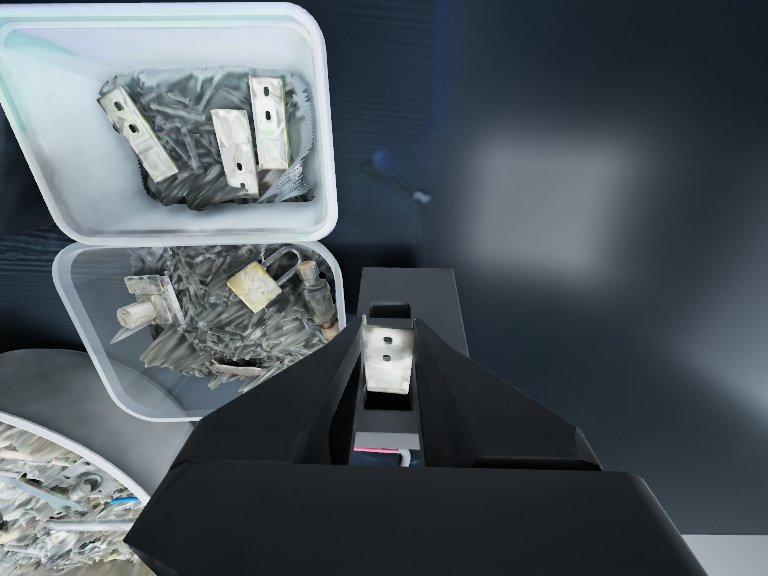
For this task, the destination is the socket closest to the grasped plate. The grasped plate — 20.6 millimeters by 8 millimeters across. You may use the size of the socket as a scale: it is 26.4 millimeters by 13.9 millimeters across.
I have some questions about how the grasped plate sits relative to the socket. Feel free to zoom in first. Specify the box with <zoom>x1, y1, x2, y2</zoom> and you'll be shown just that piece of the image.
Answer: <zoom>320, 290, 460, 430</zoom>
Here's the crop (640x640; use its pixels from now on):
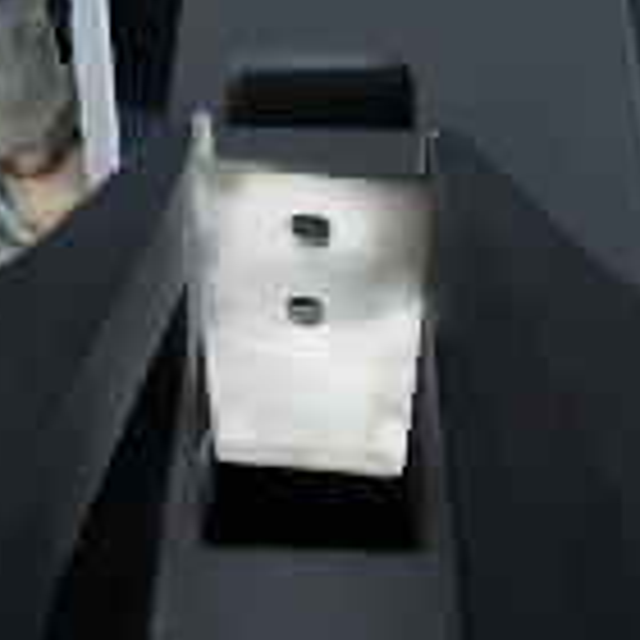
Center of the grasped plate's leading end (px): (311, 436)
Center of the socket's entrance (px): (309, 487)
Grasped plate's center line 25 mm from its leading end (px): (312, 321)
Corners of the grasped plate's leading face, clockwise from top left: (224, 395), (404, 411), (401, 478), (215, 461)
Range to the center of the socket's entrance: 16.4 cm
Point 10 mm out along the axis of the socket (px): (309, 444)
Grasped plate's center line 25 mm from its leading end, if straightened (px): (311, 316)
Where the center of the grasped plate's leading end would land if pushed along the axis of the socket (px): (311, 447)
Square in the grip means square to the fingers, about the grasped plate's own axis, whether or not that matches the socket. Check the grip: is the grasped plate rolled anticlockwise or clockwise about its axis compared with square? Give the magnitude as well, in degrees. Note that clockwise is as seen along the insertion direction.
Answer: 4° clockwise
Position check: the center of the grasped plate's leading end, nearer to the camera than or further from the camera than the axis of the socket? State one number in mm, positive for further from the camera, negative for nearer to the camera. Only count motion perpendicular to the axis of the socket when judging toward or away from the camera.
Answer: 5
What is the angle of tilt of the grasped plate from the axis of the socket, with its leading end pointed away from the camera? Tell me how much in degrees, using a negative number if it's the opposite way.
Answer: 1
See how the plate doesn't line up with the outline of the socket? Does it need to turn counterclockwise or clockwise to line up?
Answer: counterclockwise
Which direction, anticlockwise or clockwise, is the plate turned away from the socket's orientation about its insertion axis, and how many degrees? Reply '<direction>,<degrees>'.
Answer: clockwise,4
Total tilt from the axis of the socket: 1°
